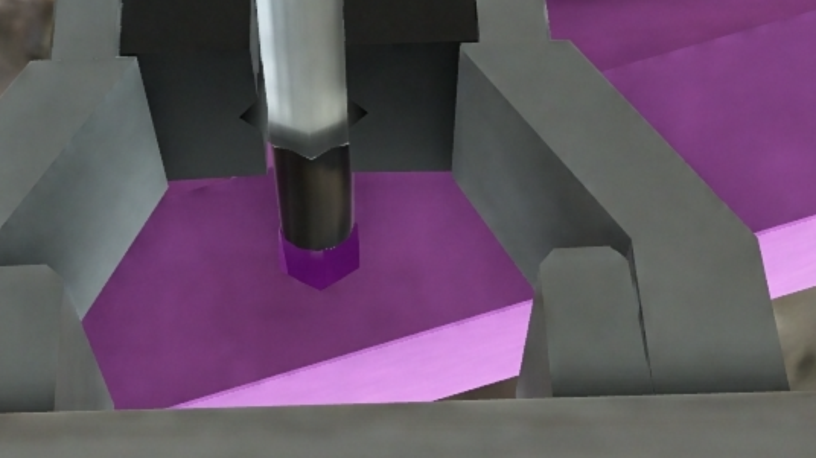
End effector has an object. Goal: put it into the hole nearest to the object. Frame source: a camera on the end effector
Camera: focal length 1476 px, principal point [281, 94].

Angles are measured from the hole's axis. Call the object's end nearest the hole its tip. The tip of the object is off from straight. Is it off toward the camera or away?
toward
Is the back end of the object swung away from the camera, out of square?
Yes
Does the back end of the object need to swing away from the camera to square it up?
No
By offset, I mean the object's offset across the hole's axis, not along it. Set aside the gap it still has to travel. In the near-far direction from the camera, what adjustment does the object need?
Move it farther from the camera.
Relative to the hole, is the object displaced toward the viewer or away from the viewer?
Toward the viewer
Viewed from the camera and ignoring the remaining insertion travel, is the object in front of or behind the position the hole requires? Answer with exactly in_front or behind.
in_front
